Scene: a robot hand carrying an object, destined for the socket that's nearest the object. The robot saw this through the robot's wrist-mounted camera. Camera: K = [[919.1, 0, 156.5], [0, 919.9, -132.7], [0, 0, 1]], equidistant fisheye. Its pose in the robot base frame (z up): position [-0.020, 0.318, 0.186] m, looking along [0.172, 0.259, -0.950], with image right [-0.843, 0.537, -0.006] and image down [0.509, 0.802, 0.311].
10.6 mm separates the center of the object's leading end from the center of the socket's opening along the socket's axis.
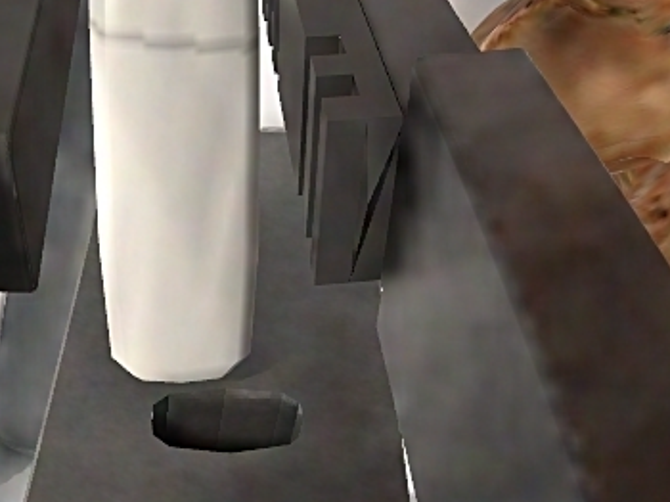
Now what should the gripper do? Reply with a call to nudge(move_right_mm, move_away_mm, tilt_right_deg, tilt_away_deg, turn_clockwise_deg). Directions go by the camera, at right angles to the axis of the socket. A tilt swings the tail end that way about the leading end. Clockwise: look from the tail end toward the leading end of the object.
nudge(7.8, 0.2, 4, 0, 0)
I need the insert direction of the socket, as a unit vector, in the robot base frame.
[0.58, 0.82, 0.00]
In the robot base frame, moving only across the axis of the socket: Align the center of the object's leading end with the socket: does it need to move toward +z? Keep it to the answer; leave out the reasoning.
Yes
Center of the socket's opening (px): (228,419)
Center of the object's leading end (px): (181,371)
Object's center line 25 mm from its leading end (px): (180,246)
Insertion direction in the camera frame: [-0.05, 0.95, 0.31]
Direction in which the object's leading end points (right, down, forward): [0.02, 0.95, 0.30]
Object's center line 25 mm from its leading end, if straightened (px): (193,248)
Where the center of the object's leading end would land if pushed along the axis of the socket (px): (176,414)
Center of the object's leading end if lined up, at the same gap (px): (235,376)
